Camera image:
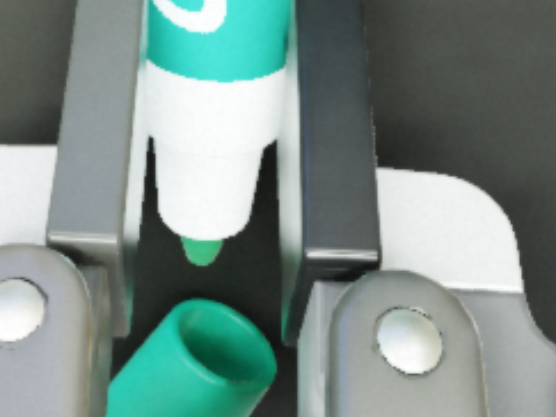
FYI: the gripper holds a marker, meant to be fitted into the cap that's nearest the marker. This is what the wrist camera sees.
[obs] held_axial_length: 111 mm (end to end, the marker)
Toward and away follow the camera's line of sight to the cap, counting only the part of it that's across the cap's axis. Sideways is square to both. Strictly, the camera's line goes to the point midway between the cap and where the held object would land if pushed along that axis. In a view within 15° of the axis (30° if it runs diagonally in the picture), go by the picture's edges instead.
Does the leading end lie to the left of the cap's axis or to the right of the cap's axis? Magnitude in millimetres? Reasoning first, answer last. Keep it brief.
Leading end at (200, 258), cap at (223, 342)
Gap along the axis ≈ 12.9 mm
Pushed straight in, it lands at (157, 328)
Its miss has a component of 63.5 px to the left
Scale that way ≈ 7.66 px/mm
Offset = 63.5 / 7.66 = 8.3 mm
So: Left, 8.3 mm
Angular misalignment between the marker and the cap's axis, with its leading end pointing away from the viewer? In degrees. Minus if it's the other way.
11
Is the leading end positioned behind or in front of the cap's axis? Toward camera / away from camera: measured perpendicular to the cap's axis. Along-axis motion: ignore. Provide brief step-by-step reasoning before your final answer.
Leading end at (200, 258), cap at (223, 342)
Gap along the axis ≈ 12.9 mm
Pushed straight in, it lands at (157, 328)
Its miss has a component of 26.5 px toward the viewer
Scale that way ≈ 4.72 px/mm
Offset = 26.5 / 4.72 = 5.6 mm
So: In front
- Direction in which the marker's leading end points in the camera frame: [-0.03, 0.89, 0.46]
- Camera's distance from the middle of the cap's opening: 13.9 cm
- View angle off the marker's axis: 50°
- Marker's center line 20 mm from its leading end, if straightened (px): (276, 137)
